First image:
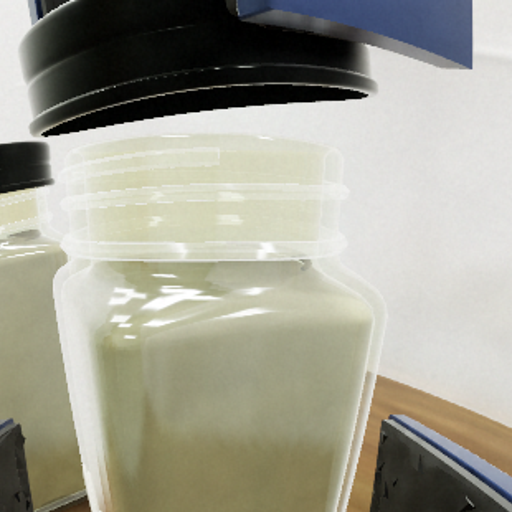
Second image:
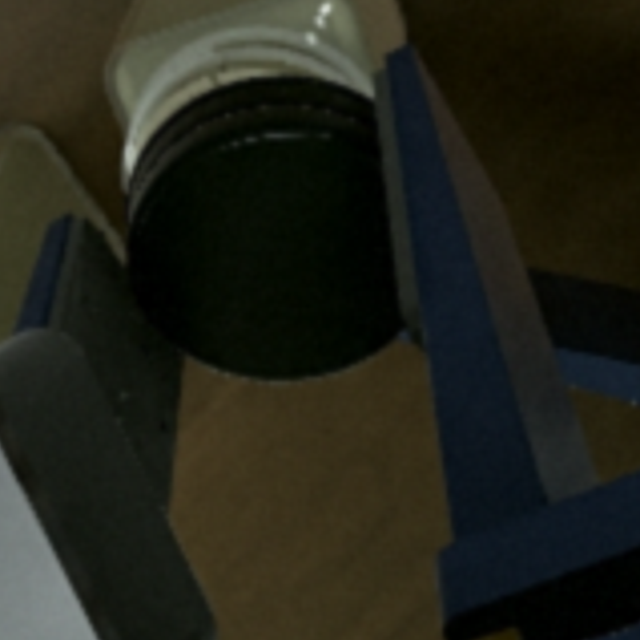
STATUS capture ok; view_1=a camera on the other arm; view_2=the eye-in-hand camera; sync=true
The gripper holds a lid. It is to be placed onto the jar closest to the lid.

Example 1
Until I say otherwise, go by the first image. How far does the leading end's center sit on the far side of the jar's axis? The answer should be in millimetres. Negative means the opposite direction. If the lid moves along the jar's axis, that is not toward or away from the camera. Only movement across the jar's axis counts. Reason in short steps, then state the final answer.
The first image: leading end at (203, 103), jar at (204, 143)
The second image: leading end at (280, 209), jar at (254, 190)
Let g be the gap along the axis, d the offset away from the first image's camera, and s the offset to the right in the first image
s ≈ -0.2 mm
In the first image it looks 5.5 mm out along the axis: 1.0 g - 0.07 d = 5.5
In the second image it looks 3.8 mm across the axis (right is positive): -1.0 d - 0.1 s = 3.8
Solving: g = 5.2 mm, d = -3.8 mm
=> -3.8
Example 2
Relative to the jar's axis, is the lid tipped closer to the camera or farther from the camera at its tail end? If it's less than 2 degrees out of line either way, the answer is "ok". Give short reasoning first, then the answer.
Leading end at (203, 103)
10 mm back along its center line: (192, 33)
If it were straight, that would be at (203, 34)
The difference has a component of 1.8 px closer to the camera
At about 2.12 px/mm, that's 1.8 / 2.12 = 0.8 mm
Its tail end leans asin(0.8 / 10) = 5° that way, so its leading end points farther from the camera
=> closer
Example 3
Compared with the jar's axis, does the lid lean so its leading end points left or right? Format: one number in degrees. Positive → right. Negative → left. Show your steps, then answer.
Leading end at (203, 103)
10 mm back along its center line: (192, 33)
If it were straight, that would be at (203, 34)
The difference has a component of 11.6 px left
At about 8.56 px/mm, that's 11.6 / 8.56 = 1.4 mm
Its tail end leans asin(1.4 / 10) = 8° that way, so its leading end points right
=> 8
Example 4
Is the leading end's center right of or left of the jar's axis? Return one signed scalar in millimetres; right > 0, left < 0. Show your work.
Leading end at (203, 103), jar at (204, 143)
Gap along the axis ≈ 5.2 mm
Pushed straight on, it lands at (203, 141)
Its miss has a component of 1.2 px left
Scale that way ≈ 7.98 px/mm
Offset = 1.2 / 7.98 = 0.2 mm
=> -0.2
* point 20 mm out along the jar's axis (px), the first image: (205, 12)
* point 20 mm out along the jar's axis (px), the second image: (244, 257)
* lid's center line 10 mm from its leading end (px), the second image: (282, 252)
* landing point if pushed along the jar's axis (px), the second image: (281, 193)
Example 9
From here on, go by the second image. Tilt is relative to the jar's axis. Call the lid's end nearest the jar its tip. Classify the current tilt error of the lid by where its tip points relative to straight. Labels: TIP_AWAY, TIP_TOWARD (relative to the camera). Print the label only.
TIP_TOWARD
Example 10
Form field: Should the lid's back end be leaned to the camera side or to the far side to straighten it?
The back end should be leaned 7° to the camera side.
